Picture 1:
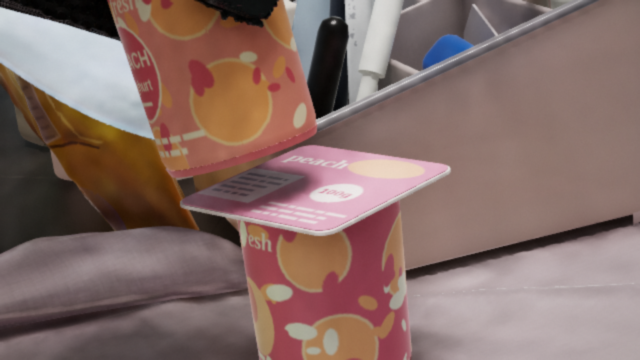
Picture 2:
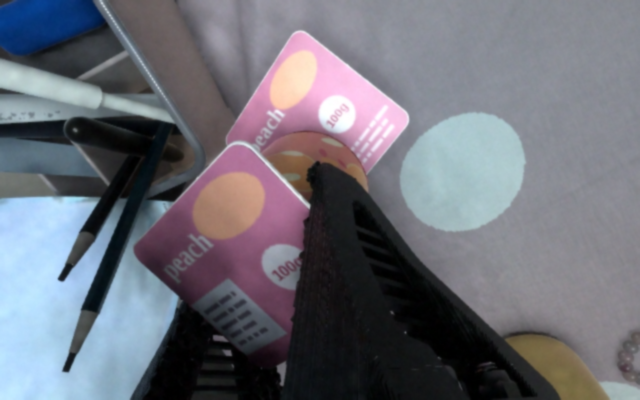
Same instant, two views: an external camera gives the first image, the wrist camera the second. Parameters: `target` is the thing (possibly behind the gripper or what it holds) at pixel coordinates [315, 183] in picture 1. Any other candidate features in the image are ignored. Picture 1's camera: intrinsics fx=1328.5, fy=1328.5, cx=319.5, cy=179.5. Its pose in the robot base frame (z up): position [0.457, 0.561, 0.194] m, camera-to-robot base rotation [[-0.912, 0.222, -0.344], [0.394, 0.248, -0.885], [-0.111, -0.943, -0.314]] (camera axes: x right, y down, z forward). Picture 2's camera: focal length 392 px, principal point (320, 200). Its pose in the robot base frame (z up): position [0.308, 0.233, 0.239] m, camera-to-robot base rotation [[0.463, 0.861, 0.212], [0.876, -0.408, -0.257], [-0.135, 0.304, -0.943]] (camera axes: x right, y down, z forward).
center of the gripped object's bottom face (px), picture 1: (243, 153)
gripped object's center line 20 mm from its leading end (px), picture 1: (224, 90)
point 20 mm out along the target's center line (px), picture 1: (308, 121)
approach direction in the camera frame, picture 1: [0.11, 0.94, 0.31]
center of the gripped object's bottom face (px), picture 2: (313, 182)
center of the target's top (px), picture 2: (313, 130)
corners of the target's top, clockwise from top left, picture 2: (298, 23), (415, 118), (326, 223), (220, 142)
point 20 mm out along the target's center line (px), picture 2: (306, 137)
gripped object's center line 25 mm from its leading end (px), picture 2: (295, 211)
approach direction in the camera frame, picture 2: [0.13, -0.30, 0.94]
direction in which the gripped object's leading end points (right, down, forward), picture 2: [0.27, -0.47, 0.84]
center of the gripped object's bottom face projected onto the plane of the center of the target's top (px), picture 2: (317, 175)
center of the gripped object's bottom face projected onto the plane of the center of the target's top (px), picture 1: (249, 190)
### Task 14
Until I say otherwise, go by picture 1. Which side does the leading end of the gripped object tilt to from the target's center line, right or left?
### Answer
right
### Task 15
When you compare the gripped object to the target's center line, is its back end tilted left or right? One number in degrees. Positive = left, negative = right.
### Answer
+10
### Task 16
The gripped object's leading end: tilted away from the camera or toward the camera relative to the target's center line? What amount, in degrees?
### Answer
10° toward
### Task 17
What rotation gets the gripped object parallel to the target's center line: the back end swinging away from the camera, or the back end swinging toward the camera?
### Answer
toward
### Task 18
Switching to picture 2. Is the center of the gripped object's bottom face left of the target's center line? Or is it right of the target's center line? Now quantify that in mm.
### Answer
1.9 mm right
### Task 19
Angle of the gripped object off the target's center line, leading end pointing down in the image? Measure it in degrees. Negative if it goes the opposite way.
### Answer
-11
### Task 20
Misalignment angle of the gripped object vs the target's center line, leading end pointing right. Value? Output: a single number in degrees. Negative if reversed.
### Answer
+8
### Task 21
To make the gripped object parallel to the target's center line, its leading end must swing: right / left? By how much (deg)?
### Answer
8° left
